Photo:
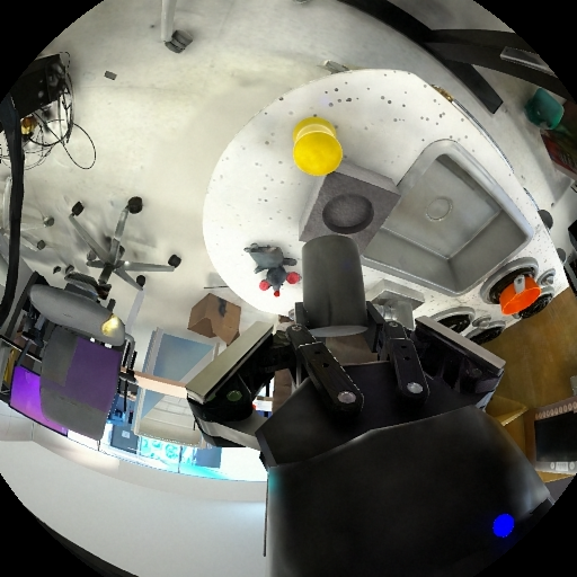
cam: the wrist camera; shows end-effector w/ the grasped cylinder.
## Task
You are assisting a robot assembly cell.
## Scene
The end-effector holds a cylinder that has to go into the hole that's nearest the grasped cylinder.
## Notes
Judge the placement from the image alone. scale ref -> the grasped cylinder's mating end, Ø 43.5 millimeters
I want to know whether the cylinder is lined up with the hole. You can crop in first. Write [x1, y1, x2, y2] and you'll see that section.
[220, 140, 440, 360]
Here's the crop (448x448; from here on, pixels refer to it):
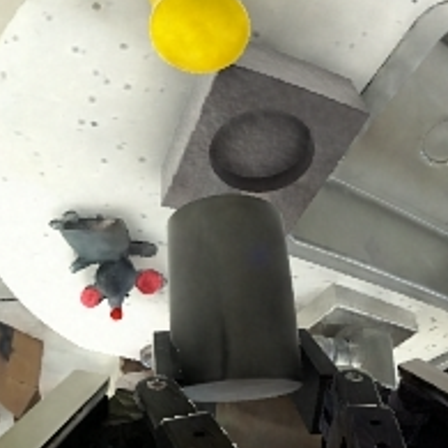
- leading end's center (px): (224, 224)

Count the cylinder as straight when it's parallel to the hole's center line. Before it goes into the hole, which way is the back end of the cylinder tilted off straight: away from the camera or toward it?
The back end is tilted 14.5° away from the camera.

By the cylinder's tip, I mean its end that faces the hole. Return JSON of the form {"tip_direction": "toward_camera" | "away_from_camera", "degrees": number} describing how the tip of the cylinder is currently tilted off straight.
{"tip_direction": "toward_camera", "degrees": 14.5}
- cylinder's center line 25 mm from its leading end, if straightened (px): (229, 278)
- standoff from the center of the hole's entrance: 39.8 mm
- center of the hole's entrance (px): (262, 153)
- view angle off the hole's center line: 38.8°
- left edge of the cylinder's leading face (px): (167, 232)
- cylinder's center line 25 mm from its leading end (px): (230, 287)
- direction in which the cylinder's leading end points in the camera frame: [-0.01, -0.94, 0.35]
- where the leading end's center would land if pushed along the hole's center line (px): (217, 157)
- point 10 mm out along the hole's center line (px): (265, 168)
